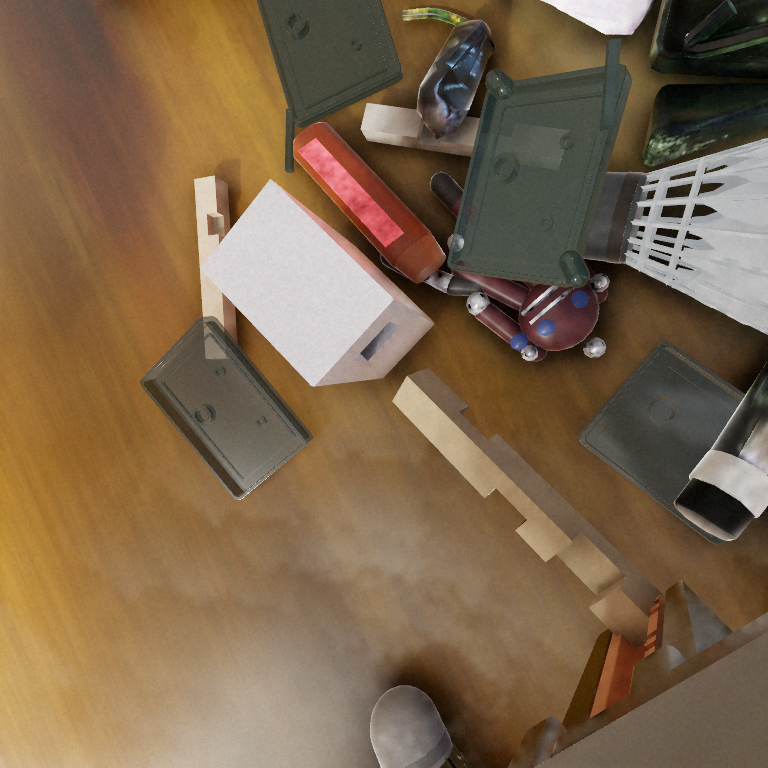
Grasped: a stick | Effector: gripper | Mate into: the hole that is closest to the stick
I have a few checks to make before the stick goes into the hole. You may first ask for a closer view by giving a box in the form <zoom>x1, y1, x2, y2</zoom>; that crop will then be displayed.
<zoom>290, 240, 510, 460</zoom>
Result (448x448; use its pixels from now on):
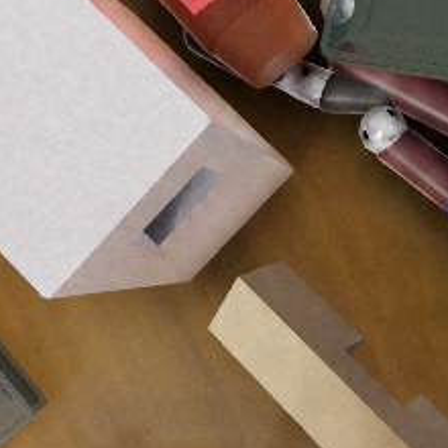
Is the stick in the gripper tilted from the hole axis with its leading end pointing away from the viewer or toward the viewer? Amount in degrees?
away, 12.8°
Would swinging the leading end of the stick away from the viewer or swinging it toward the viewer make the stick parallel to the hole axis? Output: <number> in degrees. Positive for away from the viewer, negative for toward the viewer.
-12.8
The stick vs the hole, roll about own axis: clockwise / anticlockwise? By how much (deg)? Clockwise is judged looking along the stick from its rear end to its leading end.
anticlockwise, 28.5°
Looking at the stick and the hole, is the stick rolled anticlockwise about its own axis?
yes
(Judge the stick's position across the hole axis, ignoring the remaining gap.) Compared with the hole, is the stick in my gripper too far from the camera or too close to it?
It's too close to the camera.
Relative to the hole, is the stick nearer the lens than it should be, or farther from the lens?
Nearer
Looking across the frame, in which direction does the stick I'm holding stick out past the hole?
To the left.
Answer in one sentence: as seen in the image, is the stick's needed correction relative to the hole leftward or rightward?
Its needed correction is rightward.
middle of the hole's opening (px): [178, 209]
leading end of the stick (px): [244, 293]
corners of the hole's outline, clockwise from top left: [201, 166], [224, 175], [158, 246], [128, 246]
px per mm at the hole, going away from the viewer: 1.6
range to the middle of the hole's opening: 12.7 cm
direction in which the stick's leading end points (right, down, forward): [-0.65, -0.67, 0.36]
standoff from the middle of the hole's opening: 15 mm
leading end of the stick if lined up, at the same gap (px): [257, 288]
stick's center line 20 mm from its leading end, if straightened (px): [359, 408]
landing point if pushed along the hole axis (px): [162, 210]
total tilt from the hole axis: 12.8°
